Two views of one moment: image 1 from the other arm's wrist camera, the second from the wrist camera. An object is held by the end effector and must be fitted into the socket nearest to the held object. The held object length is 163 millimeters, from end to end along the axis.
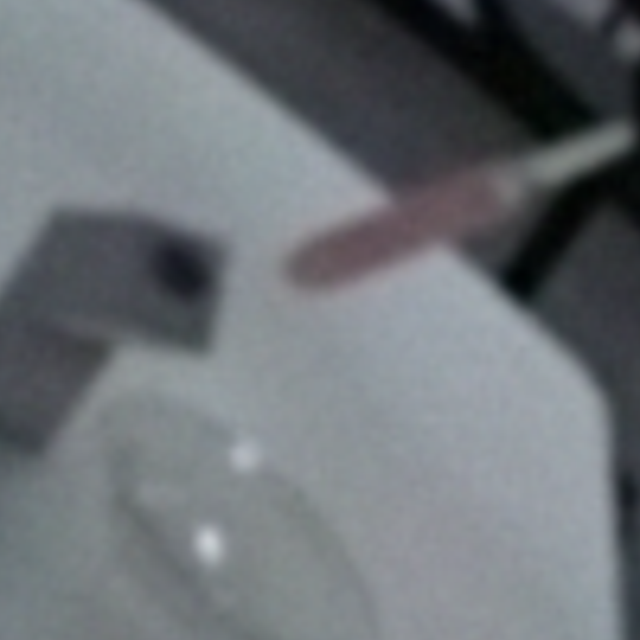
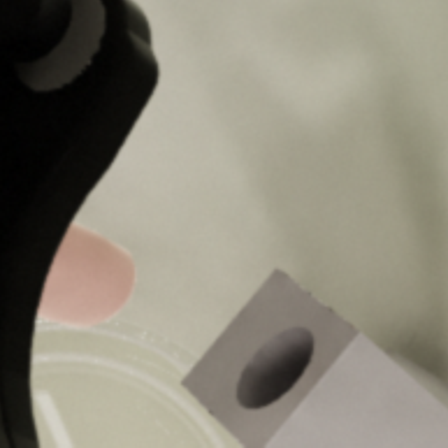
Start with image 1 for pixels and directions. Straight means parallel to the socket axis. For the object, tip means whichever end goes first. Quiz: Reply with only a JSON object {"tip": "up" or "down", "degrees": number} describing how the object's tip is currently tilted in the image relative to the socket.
{"tip": "down", "degrees": 18}

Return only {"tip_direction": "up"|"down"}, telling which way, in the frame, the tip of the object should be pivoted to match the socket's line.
{"tip_direction": "up"}

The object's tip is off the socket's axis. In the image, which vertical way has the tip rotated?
Down

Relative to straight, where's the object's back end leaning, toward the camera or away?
It's leaning away from the camera.

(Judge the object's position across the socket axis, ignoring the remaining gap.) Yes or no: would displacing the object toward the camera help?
Yes
